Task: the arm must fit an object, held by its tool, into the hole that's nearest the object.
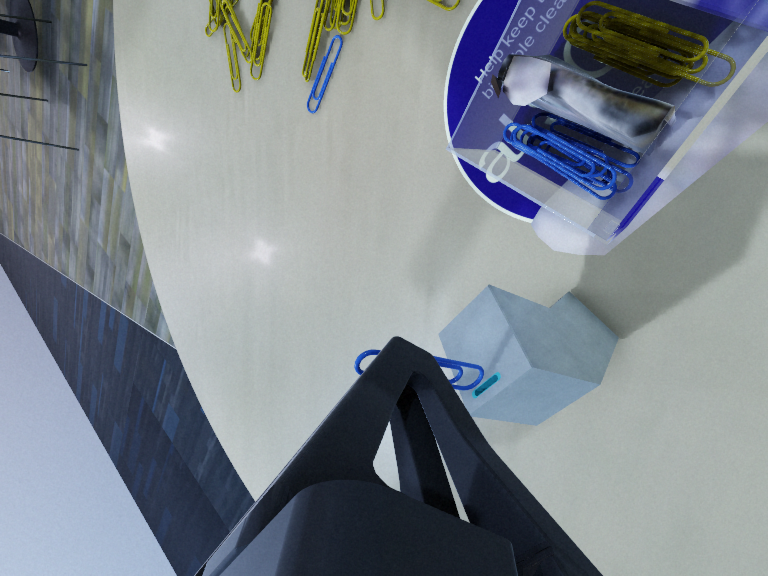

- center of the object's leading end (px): [481, 379]
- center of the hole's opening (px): [485, 385]
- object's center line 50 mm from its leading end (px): [358, 358]
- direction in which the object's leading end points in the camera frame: [0.82, 0.24, 0.52]
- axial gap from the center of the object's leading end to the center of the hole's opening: 2 mm
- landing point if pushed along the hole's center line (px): [485, 380]
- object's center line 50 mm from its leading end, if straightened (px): [358, 353]

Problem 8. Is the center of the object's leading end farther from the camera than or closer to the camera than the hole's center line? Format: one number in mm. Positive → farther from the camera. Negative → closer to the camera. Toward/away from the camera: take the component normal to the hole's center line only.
1

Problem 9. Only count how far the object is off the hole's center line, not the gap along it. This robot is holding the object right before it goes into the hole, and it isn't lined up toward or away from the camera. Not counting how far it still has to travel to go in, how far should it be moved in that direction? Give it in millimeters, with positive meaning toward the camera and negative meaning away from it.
+1 mm

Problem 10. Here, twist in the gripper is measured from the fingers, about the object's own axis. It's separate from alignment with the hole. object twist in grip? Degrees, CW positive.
-14°

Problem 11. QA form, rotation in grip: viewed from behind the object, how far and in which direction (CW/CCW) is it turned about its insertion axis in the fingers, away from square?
14° CCW

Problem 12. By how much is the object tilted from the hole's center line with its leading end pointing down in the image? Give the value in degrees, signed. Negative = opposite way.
-2

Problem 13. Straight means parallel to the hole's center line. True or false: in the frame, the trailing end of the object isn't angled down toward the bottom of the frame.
False

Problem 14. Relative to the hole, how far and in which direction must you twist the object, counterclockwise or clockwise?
Twist it 17° clockwise.
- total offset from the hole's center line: 2 mm
